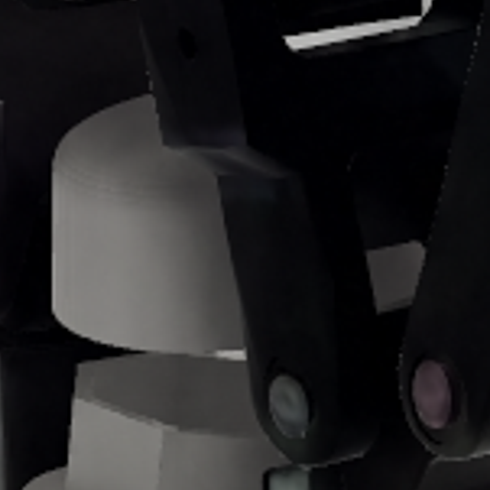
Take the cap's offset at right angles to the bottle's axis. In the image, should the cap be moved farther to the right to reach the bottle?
No
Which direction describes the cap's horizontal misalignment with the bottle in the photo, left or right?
Right
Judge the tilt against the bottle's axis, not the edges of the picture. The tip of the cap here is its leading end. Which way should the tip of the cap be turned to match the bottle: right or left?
Left
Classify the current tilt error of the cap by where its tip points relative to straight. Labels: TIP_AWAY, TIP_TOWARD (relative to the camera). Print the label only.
TIP_AWAY
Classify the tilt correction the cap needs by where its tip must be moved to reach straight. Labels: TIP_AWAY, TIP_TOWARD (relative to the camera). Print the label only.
TIP_TOWARD
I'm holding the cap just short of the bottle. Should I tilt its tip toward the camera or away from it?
Toward the camera.
